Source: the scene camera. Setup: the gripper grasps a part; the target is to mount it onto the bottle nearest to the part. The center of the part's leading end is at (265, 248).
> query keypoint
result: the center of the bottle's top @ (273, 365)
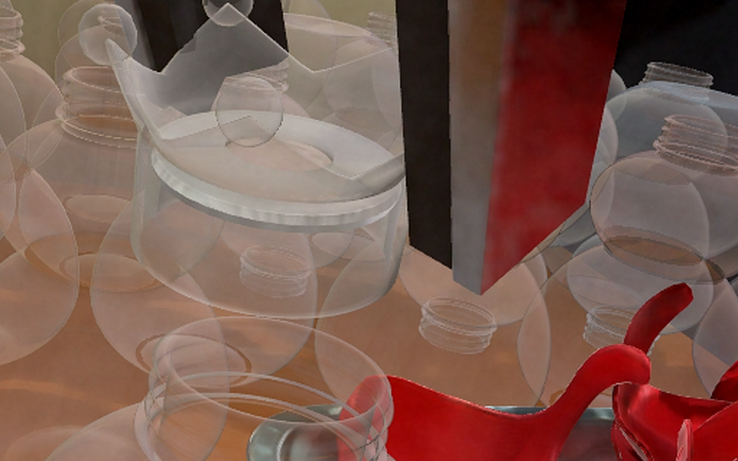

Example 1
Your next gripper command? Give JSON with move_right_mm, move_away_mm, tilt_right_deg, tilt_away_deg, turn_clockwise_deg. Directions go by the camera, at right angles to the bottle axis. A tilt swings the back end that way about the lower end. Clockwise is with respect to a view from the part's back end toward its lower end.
{"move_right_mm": 4.6, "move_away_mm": 1.2, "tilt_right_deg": 2, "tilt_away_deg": 8, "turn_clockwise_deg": 0}
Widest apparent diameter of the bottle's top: 242 px
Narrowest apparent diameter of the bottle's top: 106 px
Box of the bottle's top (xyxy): [153, 313, 392, 428]
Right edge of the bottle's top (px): (392, 388)
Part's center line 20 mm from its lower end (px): (284, 115)
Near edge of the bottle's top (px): (264, 423)
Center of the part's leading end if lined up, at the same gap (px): (296, 251)
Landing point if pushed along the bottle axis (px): (243, 362)
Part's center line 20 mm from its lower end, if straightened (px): (290, 110)
